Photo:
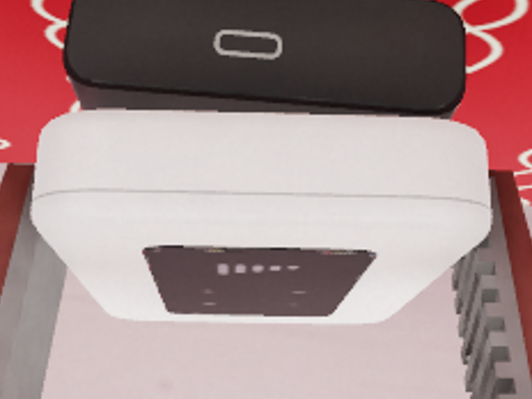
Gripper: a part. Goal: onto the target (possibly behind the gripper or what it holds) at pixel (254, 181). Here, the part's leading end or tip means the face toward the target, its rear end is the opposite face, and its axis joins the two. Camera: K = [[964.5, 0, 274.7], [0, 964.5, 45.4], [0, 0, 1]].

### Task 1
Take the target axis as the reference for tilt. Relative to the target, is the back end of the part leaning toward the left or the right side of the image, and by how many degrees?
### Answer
Toward the right side, 4 degrees

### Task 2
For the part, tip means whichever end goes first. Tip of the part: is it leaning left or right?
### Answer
Left.

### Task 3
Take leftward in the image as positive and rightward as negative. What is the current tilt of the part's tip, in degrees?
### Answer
4°

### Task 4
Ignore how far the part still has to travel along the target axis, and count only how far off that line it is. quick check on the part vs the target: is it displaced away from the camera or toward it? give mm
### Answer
toward the camera, 3.5 mm

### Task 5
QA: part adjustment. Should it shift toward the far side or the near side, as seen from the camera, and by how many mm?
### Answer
Far side, 3.5 mm
